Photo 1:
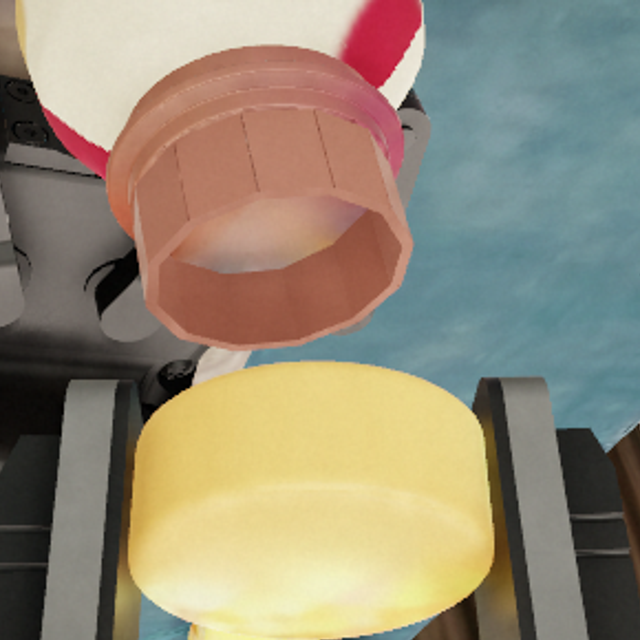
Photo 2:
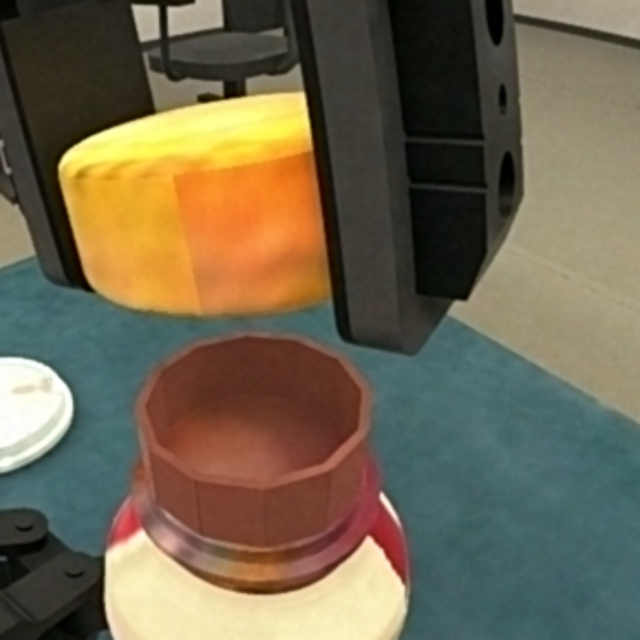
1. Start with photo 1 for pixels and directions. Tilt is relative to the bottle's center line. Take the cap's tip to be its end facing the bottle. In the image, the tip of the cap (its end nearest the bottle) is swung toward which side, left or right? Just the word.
right
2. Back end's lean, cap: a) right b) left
b
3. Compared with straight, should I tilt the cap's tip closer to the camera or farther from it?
Closer to the camera.
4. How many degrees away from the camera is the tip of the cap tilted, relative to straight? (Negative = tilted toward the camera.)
2°
